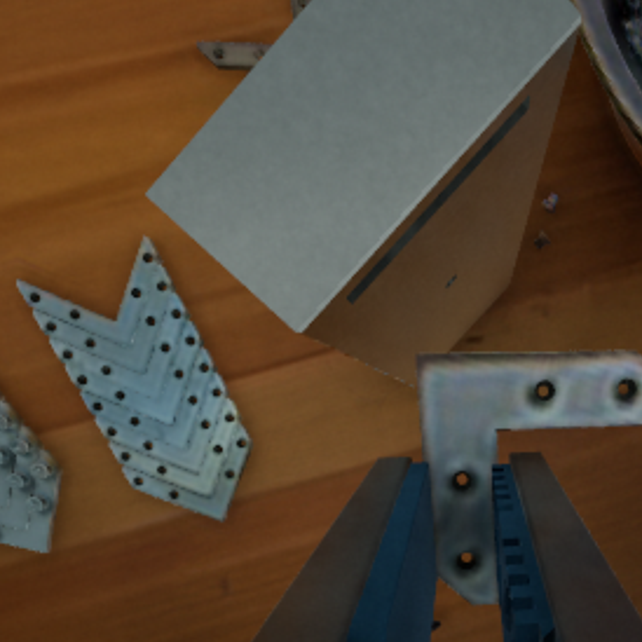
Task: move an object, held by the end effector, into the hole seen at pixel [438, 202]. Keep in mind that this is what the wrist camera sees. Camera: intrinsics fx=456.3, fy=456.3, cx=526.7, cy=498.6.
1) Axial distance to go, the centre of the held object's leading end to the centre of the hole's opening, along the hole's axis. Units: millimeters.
12 mm
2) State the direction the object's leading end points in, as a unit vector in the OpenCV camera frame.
[-0.72, -0.66, -0.21]
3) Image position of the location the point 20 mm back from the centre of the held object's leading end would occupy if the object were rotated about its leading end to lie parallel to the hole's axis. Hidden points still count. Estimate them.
[501, 437]
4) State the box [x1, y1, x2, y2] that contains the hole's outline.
[345, 92, 531, 304]
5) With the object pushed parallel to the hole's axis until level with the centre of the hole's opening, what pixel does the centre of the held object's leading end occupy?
[359, 299]
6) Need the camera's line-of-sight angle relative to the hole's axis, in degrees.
72 degrees
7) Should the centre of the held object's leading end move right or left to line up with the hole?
Right
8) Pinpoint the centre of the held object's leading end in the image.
[415, 353]
